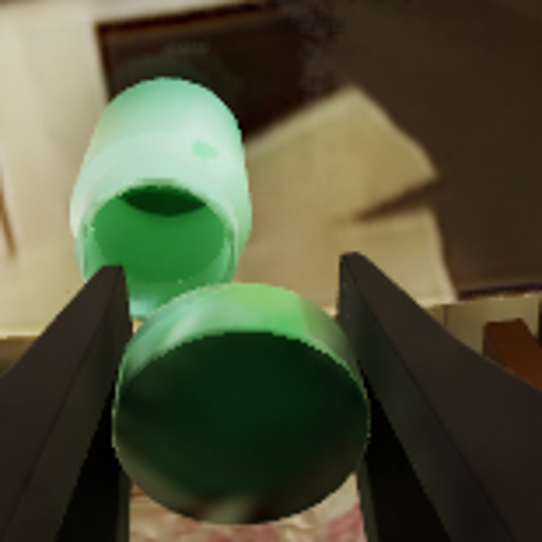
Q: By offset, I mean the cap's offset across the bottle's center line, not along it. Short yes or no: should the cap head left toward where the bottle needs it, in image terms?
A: Yes

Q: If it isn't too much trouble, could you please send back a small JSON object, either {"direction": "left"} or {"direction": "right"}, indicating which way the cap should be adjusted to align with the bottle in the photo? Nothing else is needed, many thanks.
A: {"direction": "left"}

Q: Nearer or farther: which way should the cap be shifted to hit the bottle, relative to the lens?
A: Nearer

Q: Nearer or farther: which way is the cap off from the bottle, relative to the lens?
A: Farther

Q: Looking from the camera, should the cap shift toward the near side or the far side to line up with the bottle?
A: Near side
